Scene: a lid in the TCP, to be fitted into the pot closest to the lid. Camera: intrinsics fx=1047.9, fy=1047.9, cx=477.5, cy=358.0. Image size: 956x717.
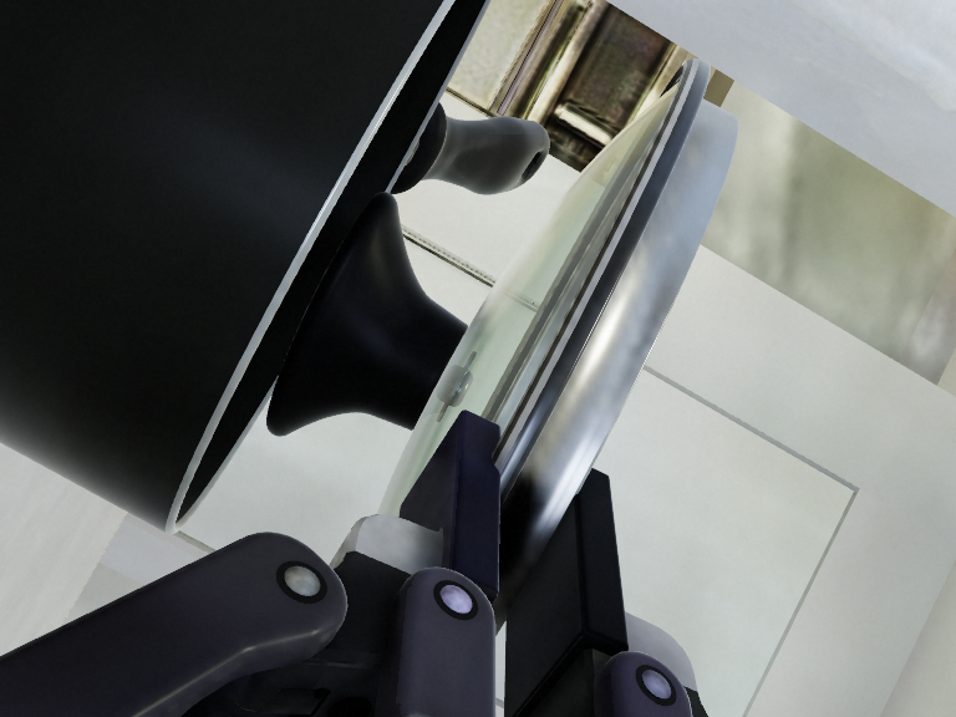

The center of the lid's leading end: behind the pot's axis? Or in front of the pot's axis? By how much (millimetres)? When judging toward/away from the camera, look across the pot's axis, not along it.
Hard to tell from this view: somewhere between 10.0 mm in front and 7.0 mm behind. A closer look or another angle would help.
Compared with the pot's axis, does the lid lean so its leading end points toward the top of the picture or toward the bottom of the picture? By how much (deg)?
Down, 1.5 degrees
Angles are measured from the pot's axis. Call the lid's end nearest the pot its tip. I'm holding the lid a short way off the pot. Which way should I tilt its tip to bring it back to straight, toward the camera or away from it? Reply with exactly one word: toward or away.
toward
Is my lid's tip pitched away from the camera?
Yes.
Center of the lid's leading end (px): (312, 309)
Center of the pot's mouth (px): (358, 218)
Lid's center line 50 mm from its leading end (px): (507, 414)
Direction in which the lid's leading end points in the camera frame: [-0.88, -0.47, 0.00]
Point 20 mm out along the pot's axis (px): (433, 261)
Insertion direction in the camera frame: [-0.86, -0.49, -0.11]
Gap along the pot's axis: 1.4 mm
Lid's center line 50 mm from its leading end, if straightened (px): (503, 416)
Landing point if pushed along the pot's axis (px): (306, 306)
